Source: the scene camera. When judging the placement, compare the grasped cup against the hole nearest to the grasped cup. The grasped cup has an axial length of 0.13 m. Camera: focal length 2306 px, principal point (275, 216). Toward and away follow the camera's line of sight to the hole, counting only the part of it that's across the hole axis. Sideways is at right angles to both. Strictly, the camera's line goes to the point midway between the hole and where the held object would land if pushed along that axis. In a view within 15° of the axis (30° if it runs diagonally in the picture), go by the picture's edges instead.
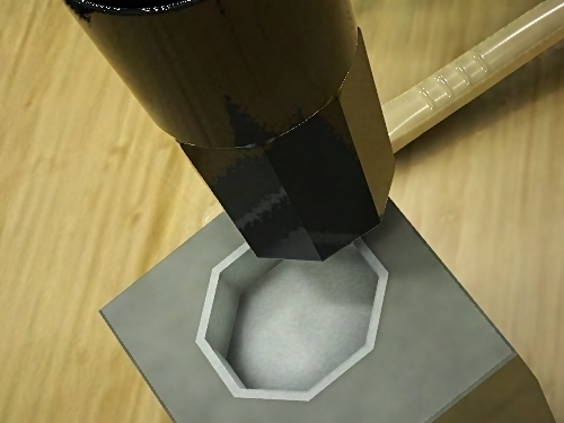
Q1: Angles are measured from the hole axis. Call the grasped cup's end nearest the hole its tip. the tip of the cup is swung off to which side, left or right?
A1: left
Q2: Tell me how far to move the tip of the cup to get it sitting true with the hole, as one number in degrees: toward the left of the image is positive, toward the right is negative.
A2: -9°
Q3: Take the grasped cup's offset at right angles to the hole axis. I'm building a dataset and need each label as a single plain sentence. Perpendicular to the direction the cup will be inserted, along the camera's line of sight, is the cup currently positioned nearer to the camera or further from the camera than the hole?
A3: It is positioned further from the camera.
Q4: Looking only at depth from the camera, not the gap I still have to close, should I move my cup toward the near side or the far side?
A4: Toward the near side.
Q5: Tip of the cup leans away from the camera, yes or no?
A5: No
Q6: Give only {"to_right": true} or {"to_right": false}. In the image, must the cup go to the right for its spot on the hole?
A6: {"to_right": false}
